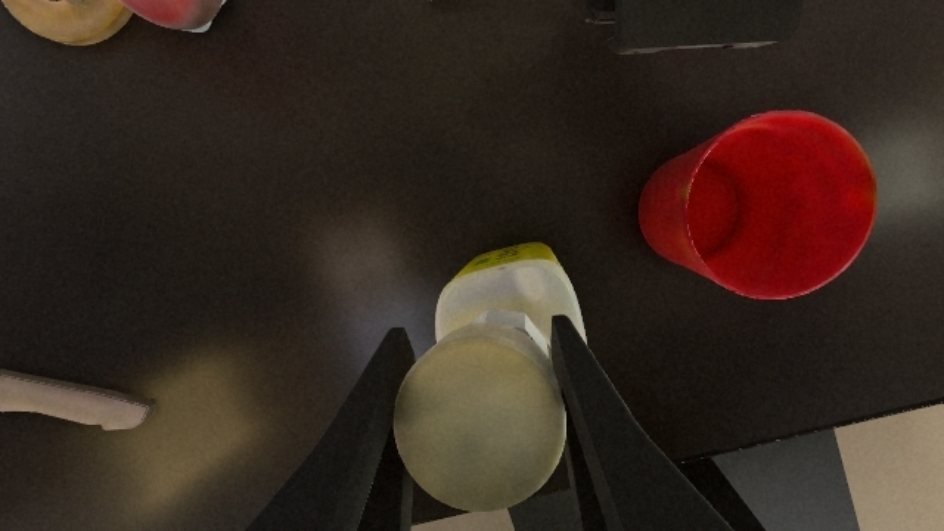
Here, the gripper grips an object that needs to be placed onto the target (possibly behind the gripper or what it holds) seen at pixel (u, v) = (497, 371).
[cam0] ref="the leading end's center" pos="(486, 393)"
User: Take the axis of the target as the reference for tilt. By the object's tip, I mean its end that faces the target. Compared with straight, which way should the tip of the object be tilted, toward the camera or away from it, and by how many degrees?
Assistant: Toward the camera, 8°
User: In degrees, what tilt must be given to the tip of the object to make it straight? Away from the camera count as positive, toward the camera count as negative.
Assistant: -8°
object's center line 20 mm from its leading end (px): (478, 424)
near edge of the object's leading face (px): (498, 323)
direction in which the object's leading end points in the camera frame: [0.11, 0.01, 0.99]
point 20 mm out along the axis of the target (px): (492, 405)
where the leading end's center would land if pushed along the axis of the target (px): (490, 369)
